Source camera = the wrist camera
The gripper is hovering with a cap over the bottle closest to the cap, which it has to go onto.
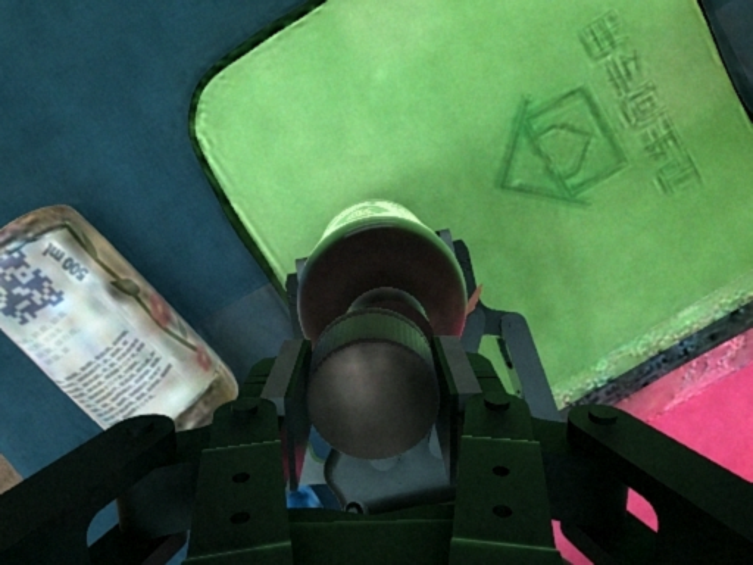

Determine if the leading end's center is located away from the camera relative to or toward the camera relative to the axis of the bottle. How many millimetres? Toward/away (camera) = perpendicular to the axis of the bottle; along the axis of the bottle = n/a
0 mm
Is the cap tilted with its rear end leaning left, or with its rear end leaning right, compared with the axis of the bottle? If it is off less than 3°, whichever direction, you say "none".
none
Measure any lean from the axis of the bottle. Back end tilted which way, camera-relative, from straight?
Away from the camera.
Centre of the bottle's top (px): (388, 346)
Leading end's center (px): (372, 363)
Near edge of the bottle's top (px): (384, 300)
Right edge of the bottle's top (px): (435, 341)
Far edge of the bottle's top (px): (393, 391)
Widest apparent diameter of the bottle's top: 94 px
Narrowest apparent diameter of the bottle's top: 89 px
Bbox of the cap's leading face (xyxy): [311, 306, 431, 417]
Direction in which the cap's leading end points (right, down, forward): [-0.01, -0.28, 0.96]
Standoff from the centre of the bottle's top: 14 mm
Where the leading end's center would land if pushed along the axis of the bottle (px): (371, 348)
